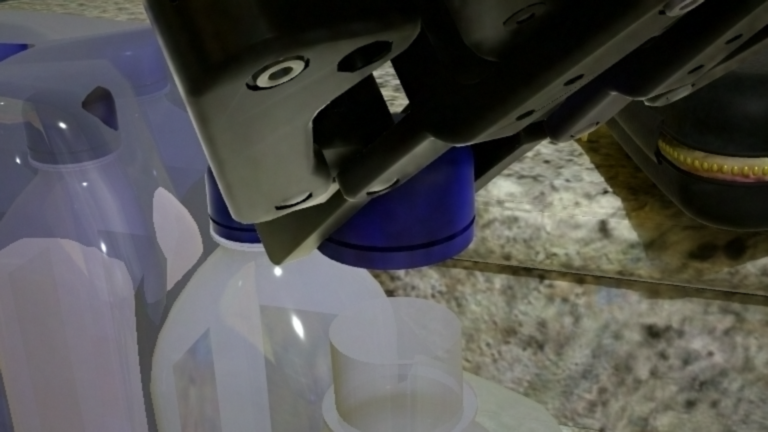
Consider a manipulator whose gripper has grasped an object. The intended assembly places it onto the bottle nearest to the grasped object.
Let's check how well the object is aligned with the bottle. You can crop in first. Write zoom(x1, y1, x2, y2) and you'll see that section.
zoom(240, 140, 510, 410)
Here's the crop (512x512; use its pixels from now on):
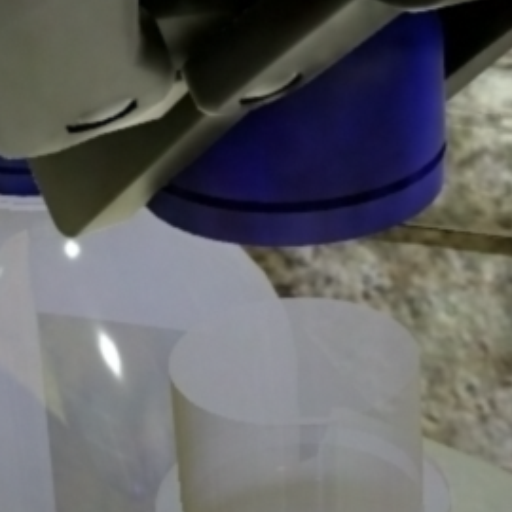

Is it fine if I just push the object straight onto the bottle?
Yes. It's lined up and straight, so slide it straight on.

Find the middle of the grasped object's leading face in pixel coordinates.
[290, 176]

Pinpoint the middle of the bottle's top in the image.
[293, 356]

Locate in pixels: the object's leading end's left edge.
[135, 181]

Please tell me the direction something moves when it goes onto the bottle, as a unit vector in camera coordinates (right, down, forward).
[0.04, 0.91, 0.41]

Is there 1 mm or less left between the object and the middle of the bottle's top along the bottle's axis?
no

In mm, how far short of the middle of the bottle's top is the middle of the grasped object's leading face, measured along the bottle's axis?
21 mm

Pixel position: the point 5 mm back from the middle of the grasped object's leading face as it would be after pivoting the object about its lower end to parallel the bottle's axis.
[288, 130]

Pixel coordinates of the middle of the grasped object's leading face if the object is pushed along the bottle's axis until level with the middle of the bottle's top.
[297, 356]

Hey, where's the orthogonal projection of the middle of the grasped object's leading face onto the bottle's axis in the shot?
[286, 176]

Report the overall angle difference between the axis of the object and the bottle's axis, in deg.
1

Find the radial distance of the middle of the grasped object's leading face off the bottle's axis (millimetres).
0
